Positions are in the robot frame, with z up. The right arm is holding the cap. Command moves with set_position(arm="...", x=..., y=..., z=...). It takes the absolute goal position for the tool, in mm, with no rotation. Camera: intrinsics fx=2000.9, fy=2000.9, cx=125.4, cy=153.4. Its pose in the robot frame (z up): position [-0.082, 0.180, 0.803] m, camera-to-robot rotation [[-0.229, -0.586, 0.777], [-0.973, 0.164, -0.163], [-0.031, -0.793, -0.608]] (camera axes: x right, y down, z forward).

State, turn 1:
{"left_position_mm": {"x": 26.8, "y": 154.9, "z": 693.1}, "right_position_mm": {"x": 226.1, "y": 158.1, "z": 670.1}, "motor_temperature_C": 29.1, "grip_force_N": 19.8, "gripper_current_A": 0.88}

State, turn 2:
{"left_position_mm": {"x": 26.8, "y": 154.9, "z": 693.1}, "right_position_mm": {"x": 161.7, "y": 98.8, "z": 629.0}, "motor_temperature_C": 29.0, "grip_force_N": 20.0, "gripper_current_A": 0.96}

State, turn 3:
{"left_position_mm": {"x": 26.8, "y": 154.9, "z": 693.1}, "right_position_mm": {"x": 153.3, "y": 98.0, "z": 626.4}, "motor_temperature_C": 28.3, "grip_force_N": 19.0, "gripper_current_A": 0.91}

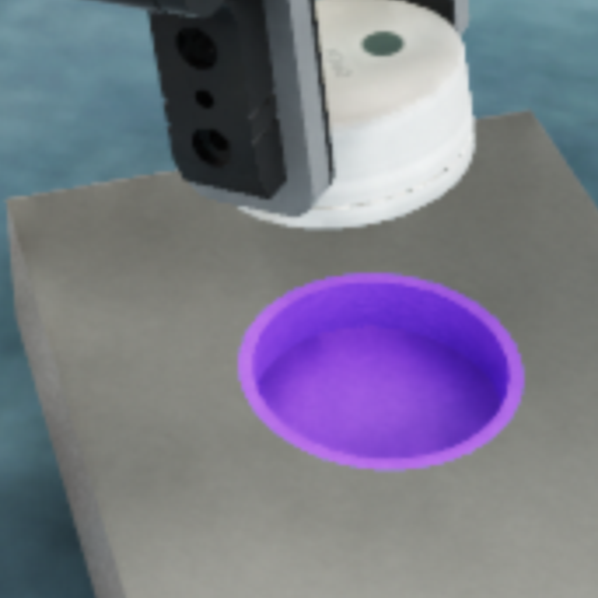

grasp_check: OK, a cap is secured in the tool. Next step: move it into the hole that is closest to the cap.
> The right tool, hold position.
set_position(arm="right", x=153.3, y=98.0, z=626.4)
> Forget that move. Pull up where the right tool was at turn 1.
{"x": 226.1, "y": 158.1, "z": 670.1}
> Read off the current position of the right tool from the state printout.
{"x": 153.3, "y": 98.0, "z": 626.4}
